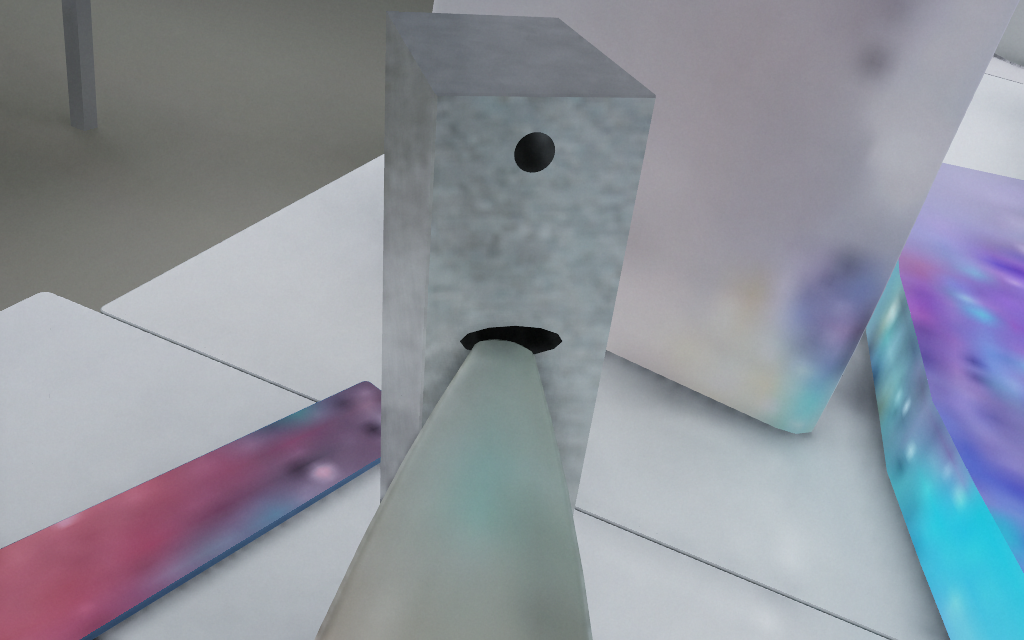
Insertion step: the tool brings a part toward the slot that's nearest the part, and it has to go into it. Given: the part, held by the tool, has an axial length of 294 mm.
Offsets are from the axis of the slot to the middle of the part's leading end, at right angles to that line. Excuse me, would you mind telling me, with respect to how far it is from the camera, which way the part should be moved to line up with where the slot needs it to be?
Farther from the camera

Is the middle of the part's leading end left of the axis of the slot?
yes

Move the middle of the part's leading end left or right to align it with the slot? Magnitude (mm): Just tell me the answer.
right, 0.9 mm

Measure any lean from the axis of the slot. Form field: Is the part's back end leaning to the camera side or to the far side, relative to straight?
The back end leans 10° to the camera side.

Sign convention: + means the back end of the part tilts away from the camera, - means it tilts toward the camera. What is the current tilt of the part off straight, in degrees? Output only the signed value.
-10

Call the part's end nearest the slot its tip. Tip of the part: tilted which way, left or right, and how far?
17° to the right

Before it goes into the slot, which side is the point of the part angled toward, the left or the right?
It's angled toward the right.
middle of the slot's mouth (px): (512, 341)
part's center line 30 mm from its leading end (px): (476, 537)
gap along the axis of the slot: 3.6 mm
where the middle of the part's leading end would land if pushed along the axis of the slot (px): (497, 328)
